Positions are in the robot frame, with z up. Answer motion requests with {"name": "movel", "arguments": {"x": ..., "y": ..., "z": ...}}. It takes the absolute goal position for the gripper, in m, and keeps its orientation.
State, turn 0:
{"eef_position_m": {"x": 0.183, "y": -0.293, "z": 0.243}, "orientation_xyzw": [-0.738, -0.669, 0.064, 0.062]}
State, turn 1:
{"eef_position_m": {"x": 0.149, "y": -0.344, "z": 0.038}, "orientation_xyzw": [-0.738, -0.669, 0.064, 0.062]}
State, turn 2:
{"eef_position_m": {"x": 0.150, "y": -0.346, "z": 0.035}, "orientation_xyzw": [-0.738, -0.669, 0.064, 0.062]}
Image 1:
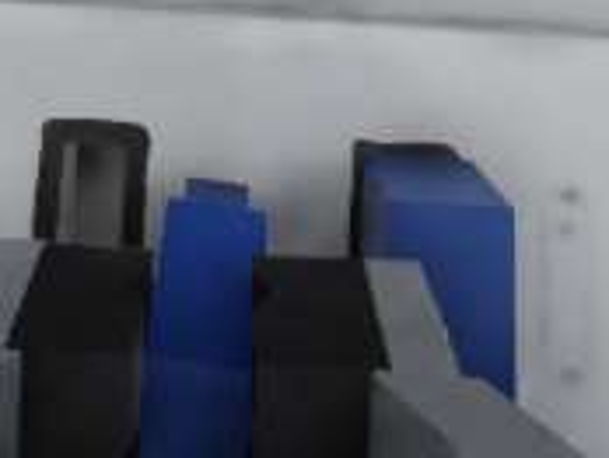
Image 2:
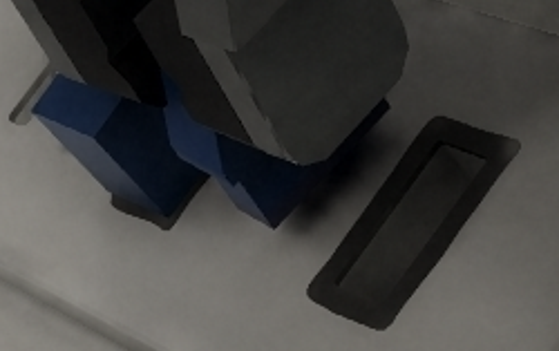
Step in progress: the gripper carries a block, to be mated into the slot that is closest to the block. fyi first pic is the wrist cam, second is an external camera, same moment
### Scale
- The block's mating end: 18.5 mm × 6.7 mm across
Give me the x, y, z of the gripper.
{"x": 0.150, "y": -0.346, "z": 0.035}
